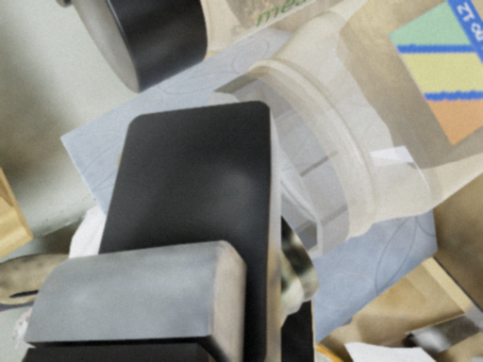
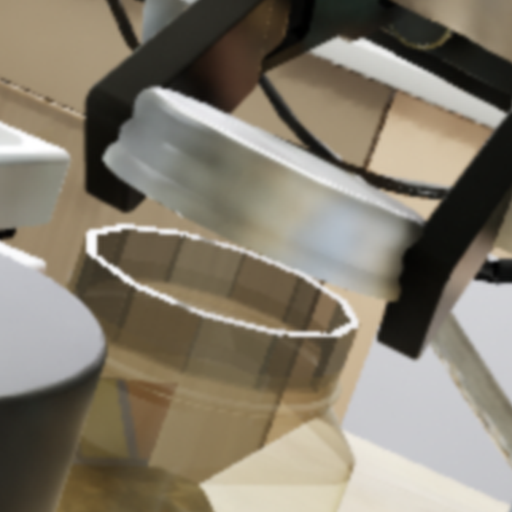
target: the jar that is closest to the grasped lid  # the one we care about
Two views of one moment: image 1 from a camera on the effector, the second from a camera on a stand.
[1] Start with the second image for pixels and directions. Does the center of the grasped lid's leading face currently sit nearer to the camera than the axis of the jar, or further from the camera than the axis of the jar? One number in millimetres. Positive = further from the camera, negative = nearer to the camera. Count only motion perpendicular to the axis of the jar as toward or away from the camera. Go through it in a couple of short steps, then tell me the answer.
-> The second image: leading end at [257, 229], jar at [226, 278]
The first image: leading end at [234, 208], jar at [260, 178]
Let g be the gap along the axis, d the offset away from the second image's camera, and s the offset to the right in the second image
s ≈ 1.7 mm
In the second image it looks 7.8 mm out along the axis: 0.96 g + 0.27 d = 7.8
In the first image it looks 2.2 mm across the axis (down is positive): 0.59 d + 0.81 s = 2.2
Solving: g = 7.7 mm, d = 1.4 mm
Answer: 1.4

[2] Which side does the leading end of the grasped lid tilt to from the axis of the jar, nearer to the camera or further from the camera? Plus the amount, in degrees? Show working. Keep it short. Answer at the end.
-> Leading end at [257, 229]
10 mm back along its center line: [290, 165]
If it were straight, that would be at [281, 163]
The difference has a component of 1.3 px further from the camera
At about 1.24 px/mm, that's 1.3 / 1.24 = 1.0 mm
Its tail end leans asin(1.0 / 10) = 6° that way, so its leading end points nearer to the camera
Answer: 6° nearer

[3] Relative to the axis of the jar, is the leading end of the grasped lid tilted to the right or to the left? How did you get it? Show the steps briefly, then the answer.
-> Leading end at [257, 229]
10 mm back along its center line: [290, 165]
If it were straight, that would be at [281, 163]
The difference has a component of 8.8 px to the right
At about 7.47 px/mm, that's 8.8 / 7.47 = 1.2 mm
Its tail end leans asin(1.2 / 10) = 7° that way, so its leading end points to the left
Answer: Left

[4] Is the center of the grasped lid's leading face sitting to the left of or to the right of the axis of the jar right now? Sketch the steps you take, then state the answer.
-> Leading end at [257, 229], jar at [226, 278]
Gap along the axis ≈ 7.7 mm
Pushed straight on, it lands at [239, 280]
Its miss has a component of 12.8 px to the right
Scale that way ≈ 7.45 px/mm
Offset = 12.8 / 7.45 = 1.7 mm
Answer: Right
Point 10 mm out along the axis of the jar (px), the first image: [218, 204]
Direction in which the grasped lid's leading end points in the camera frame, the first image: [0.73, -0.63, 0.27]
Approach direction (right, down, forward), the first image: [0.82, -0.51, 0.26]
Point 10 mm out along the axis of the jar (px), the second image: [250, 212]
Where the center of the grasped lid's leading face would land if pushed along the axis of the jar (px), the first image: [266, 187]
